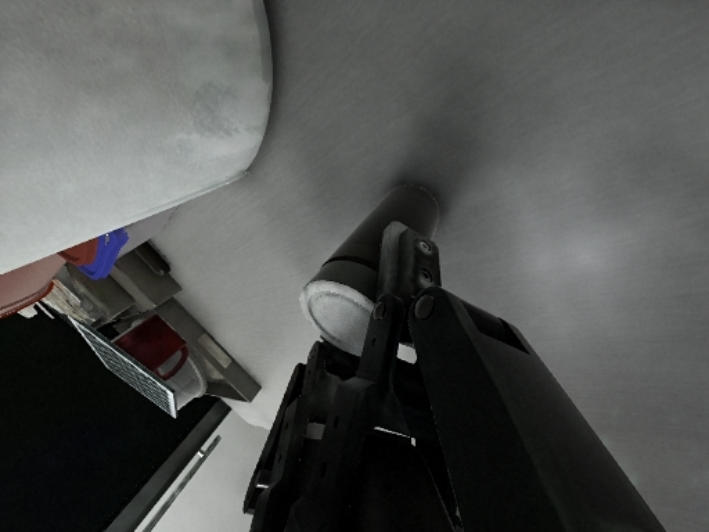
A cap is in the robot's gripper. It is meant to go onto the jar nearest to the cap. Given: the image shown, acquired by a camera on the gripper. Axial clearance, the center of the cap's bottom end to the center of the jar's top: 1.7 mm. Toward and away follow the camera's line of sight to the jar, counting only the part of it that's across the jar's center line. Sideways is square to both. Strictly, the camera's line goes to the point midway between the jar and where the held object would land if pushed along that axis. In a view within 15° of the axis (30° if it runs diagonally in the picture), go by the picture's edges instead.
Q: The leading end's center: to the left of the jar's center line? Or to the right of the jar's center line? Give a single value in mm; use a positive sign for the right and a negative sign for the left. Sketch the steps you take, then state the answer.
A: Leading end at (358, 300), jar at (359, 296)
Gap along the axis ≈ 1.7 mm
Pushed straight on, it lands at (359, 297)
Its miss has a component of 1.0 px to the right
Scale that way ≈ 2.37 px/mm
Offset = 1.0 / 2.37 = 0.4 mm
Final answer: 0.4
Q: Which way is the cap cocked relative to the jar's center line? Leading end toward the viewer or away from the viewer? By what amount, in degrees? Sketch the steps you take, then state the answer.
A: If it were straight, the cap would be seen about 49° from end-on
It's seen about 53° from end-on
Its tail end leans 53 - 49 = 4° away from the viewer, so its leading end points toward the viewer
Final answer: Toward, 4 degrees
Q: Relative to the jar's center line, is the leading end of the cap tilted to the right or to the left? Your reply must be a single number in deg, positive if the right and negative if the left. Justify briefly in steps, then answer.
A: Leading end at (358, 300)
10 mm back along its center line: (346, 317)
If it were straight, that would be at (347, 317)
The difference has a component of 0.7 px to the left
At about 2.57 px/mm, that's 0.7 / 2.57 = 0.3 mm
Its tail end leans asin(0.3 / 10) = 2° that way, so its leading end points to the right
Final answer: 2
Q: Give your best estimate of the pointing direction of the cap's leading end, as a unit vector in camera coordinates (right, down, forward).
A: [0.45, -0.59, 0.68]
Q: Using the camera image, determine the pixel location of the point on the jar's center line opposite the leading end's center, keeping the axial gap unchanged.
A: (357, 298)
